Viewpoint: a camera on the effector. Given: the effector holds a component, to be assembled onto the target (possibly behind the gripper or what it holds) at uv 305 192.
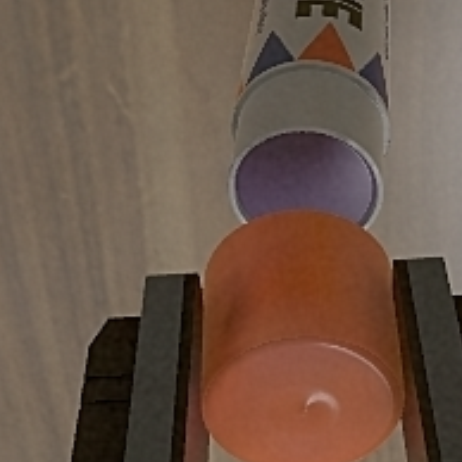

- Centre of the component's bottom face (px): (298, 283)
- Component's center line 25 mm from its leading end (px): (304, 411)
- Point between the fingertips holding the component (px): (301, 347)
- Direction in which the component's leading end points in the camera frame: [-0.09, -0.59, 0.80]
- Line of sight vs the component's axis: 41 degrees
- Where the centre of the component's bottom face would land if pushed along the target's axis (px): (307, 194)
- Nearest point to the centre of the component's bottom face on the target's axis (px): (296, 281)
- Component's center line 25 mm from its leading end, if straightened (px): (286, 411)

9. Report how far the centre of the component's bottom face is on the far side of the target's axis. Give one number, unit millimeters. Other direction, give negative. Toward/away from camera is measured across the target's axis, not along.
0.4

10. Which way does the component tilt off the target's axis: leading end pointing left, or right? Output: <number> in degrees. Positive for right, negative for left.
-5

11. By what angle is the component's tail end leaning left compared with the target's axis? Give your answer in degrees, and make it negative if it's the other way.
-5
